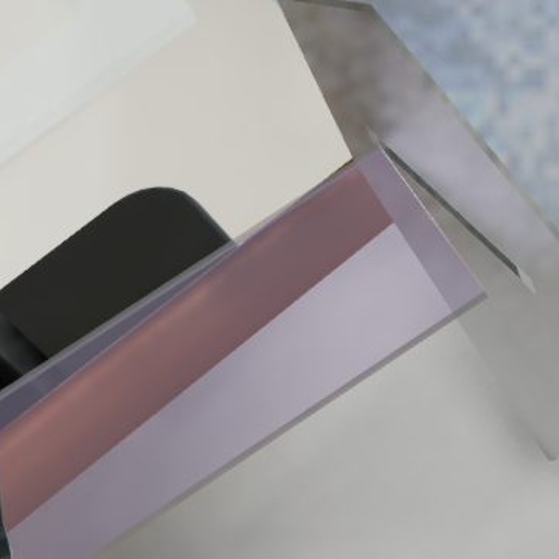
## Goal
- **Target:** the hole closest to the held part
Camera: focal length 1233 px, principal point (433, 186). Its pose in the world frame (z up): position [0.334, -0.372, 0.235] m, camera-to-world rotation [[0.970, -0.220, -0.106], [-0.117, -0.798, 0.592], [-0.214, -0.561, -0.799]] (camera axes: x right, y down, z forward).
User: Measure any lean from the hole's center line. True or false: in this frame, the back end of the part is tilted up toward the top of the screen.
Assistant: True

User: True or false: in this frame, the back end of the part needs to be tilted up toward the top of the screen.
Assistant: False

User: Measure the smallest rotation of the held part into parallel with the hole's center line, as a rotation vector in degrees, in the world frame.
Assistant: [-2, 3, 8]

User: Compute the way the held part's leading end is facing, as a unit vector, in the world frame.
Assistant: [0.92, 0.38, 0.07]

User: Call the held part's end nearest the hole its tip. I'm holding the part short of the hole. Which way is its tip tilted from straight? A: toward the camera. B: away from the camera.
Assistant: A

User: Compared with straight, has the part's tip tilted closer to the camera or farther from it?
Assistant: Closer to the camera.

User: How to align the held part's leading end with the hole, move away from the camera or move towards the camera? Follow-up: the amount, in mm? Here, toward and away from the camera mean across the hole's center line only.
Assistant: 0.6 mm away
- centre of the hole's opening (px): (445, 204)
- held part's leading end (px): (430, 216)
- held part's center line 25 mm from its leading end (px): (262, 327)
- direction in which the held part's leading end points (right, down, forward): [0.83, -0.55, 0.08]
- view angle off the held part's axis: 86°
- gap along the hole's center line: 2.6 mm
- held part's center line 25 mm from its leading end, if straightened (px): (271, 341)
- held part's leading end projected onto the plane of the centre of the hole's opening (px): (446, 204)
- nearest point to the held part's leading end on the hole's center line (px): (429, 217)
